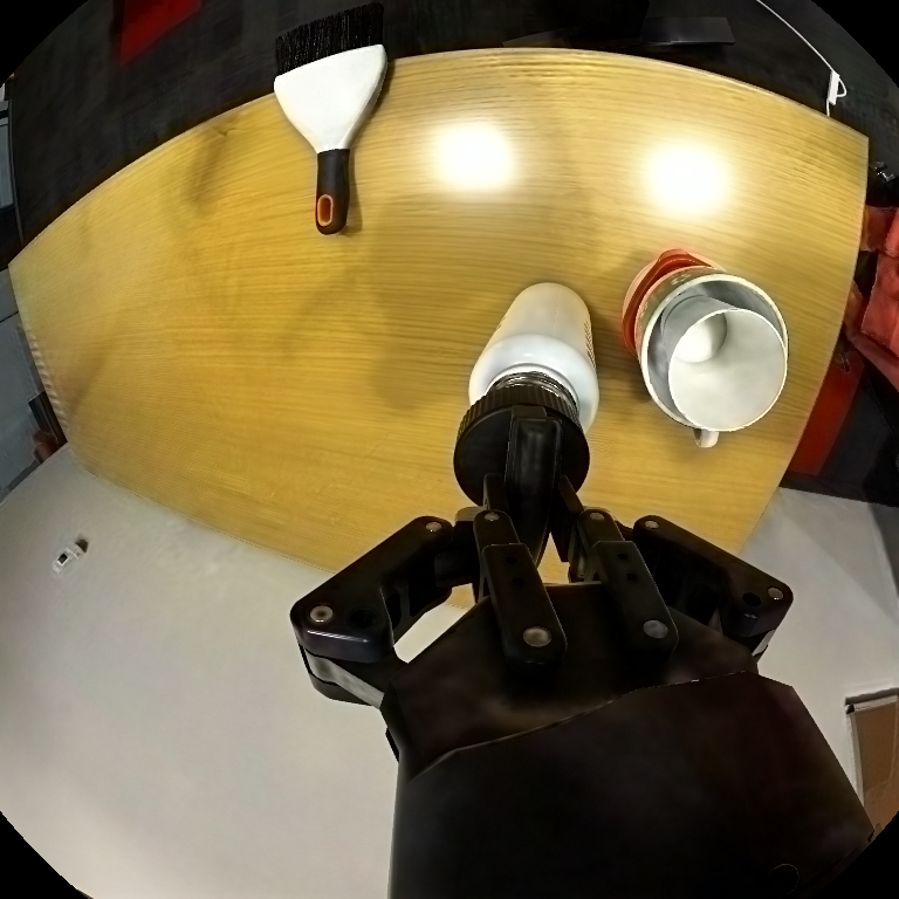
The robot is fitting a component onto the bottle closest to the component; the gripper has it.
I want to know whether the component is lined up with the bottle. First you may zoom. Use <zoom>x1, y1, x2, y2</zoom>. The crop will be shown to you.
<zoom>390, 280, 680, 570</zoom>
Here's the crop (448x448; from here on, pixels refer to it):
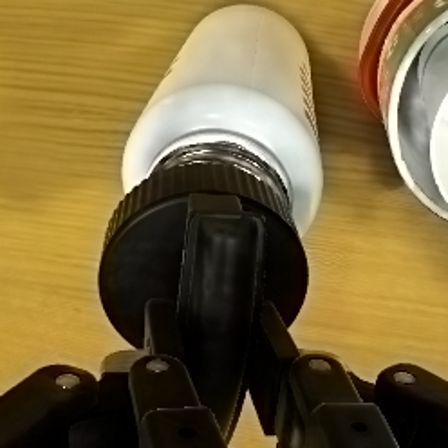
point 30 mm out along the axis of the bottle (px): (200, 270)
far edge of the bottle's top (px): (196, 285)
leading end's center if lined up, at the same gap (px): (201, 268)
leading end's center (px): (200, 251)
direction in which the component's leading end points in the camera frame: [0.10, -0.54, 0.84]
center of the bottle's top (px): (211, 226)

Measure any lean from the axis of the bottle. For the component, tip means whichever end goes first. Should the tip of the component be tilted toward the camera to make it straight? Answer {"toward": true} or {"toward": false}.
{"toward": true}

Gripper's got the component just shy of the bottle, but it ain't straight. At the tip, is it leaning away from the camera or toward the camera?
Away

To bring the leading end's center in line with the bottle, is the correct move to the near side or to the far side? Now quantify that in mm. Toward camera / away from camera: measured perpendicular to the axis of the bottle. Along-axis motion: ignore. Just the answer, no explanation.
far side, 6.7 mm

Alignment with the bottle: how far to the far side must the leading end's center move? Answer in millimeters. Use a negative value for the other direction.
6.7
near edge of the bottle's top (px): (227, 160)
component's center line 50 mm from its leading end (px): (208, 344)
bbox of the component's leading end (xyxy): [104, 162, 296, 328]
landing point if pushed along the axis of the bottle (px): (211, 211)

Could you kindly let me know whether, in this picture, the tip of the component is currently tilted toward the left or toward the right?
The tip is tilted toward the left.
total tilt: 11.1°
